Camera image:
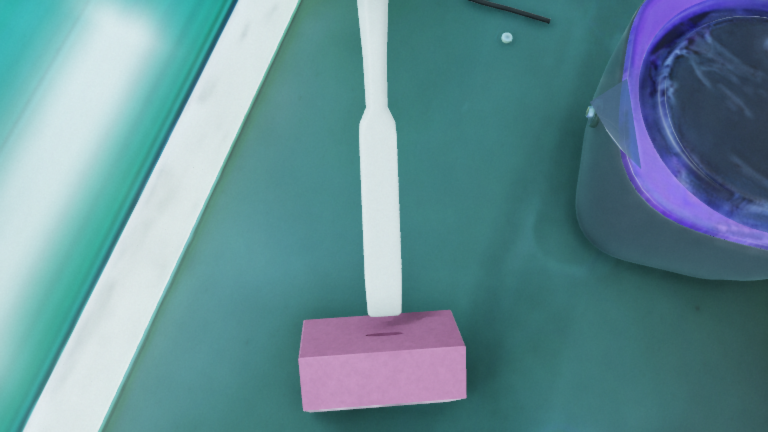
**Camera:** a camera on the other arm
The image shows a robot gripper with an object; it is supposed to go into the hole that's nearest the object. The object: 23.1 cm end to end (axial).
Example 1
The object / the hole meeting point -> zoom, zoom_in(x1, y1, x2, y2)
zoom_in(280, 210, 440, 370)
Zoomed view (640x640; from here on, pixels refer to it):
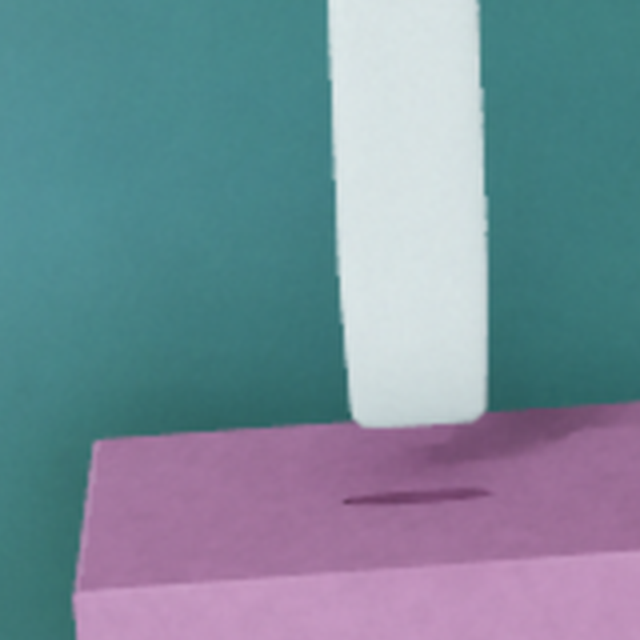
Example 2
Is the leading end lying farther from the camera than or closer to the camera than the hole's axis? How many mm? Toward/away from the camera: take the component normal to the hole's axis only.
6.7 mm farther
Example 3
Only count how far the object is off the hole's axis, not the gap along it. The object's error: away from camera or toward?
Away from the camera.
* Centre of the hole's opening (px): (418, 497)
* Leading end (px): (419, 423)
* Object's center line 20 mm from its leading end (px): (413, 275)
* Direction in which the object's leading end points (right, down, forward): [0.04, 0.95, 0.30]
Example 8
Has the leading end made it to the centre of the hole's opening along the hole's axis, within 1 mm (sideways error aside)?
No
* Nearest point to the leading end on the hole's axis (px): (415, 448)
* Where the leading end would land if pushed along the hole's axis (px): (421, 472)
